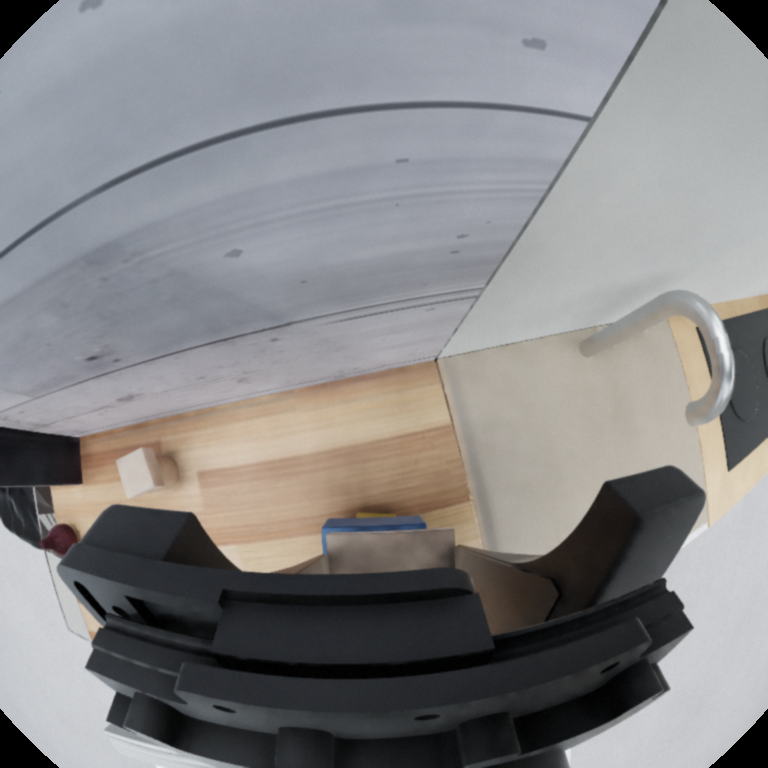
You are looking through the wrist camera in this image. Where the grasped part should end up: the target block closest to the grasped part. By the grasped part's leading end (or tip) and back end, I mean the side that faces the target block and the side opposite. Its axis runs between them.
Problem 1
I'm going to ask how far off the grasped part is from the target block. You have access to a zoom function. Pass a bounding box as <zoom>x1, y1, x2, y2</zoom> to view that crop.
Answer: <zoom>290, 440, 560, 710</zoom>
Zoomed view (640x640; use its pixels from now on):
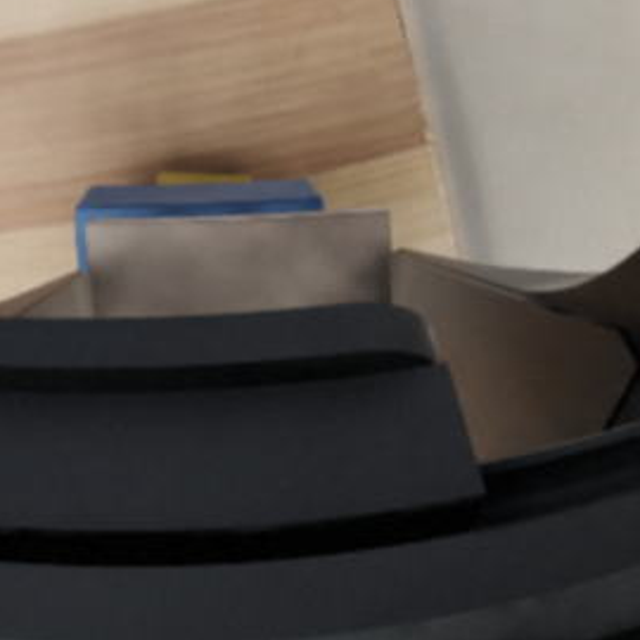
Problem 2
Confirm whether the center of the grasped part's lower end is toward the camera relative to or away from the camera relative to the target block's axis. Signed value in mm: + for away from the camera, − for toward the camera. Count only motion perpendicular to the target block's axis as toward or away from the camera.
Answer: -1.0
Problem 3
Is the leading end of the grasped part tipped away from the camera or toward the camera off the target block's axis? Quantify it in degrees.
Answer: away, 10 deg
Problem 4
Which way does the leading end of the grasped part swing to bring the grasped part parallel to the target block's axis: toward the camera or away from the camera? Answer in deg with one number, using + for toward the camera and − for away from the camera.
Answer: 10
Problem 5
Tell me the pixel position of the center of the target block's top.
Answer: (201, 261)
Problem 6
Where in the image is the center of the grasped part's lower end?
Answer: (239, 280)
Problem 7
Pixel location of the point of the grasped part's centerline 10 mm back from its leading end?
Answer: (241, 287)
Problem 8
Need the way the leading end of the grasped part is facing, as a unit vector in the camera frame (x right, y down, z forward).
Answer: [-0.02, 0.36, 0.93]
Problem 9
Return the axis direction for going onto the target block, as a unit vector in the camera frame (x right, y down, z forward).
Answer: [-0.04, 0.19, 0.98]
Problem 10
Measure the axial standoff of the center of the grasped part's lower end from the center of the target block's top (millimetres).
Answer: 21.0 mm
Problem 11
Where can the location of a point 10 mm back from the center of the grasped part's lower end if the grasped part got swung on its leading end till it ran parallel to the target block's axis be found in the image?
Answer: (242, 295)
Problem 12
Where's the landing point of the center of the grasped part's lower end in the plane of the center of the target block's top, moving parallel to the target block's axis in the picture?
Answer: (234, 253)
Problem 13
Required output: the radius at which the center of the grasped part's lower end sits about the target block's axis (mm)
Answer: 7.8 mm
